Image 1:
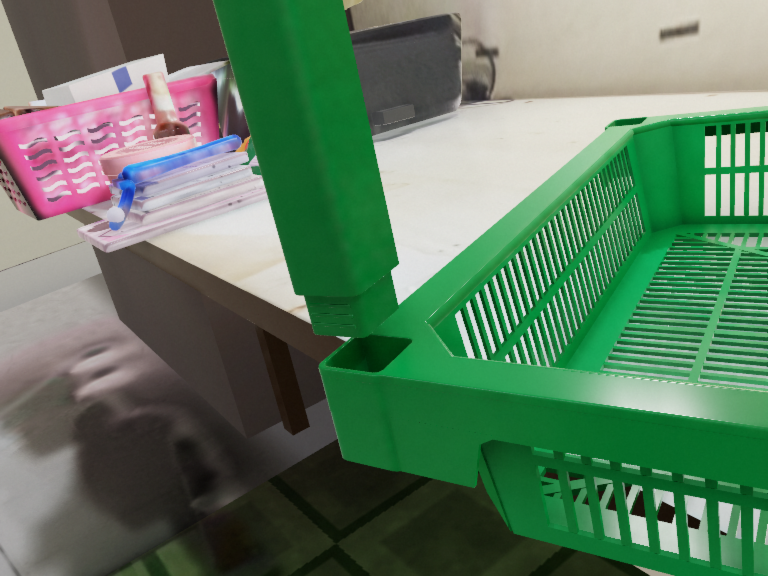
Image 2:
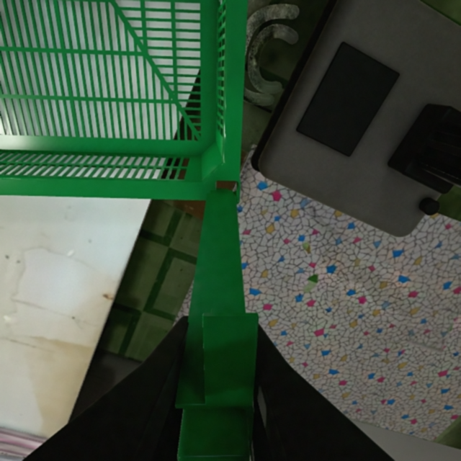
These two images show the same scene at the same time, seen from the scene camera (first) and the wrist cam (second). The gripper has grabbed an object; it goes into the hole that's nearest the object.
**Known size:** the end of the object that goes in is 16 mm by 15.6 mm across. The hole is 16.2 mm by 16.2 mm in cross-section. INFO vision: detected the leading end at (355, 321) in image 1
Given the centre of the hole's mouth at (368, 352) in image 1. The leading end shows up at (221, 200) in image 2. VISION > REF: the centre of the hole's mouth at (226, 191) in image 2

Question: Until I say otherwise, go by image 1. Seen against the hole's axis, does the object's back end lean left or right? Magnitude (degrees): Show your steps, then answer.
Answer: Leading end at (355, 321)
50 mm back along its center line: (304, 113)
If it were straight, that would be at (307, 112)
The difference has a component of 3.5 px left
At about 4.68 px/mm, that's 3.5 / 4.68 = 0.7 mm
Its back end leans asin(0.7 / 50) = 1° that way, so its leading end points right
Answer: 1 degree left
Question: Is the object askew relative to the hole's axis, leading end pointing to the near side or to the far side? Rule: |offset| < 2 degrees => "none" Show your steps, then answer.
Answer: If it were straight, the object would be seen about 67° from end-on
It's seen about 67° from end-on
Its back end leans 67 - 67 = 0°
Answer: none
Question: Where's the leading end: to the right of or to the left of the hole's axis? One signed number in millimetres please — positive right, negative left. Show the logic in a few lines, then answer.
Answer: Leading end at (355, 321), hole at (368, 352)
Gap along the axis ≈ 6.1 mm
Pushed straight in, it lands at (361, 344)
Its miss has a component of 5.9 px left
Scale that way ≈ 4.17 px/mm
Offset = 5.9 / 4.17 = 1.4 mm
Answer: -1.4
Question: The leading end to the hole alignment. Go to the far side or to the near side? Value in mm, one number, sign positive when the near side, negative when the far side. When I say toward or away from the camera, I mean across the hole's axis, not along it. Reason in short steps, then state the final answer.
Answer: Image 1: leading end at (355, 321), hole at (368, 352)
Image 2: leading end at (221, 200), hole at (226, 191)
Let g be the gap along the axis, d the offset away from image 1's camera, and s the offset to the right in image 1
s ≈ -1.4 mm
In image 1 it looks 7.9 mm out along the axis: 0.9 g + 0.44 d = 7.9
In image 2 it looks -3.4 mm across the axis (right is positive): -0.79 d - 0.61 s = -3.4
Solving: g = 6.1 mm, d = 5.4 mm
Answer: +5.4
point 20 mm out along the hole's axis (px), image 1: (351, 274)
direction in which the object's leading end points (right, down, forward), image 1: [0.21, 0.91, 0.35]
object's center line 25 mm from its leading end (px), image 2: (221, 214)
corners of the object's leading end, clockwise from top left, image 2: (210, 189), (233, 190), (232, 211), (210, 210)
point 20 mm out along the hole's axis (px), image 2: (226, 201)
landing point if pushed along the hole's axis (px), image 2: (221, 197)
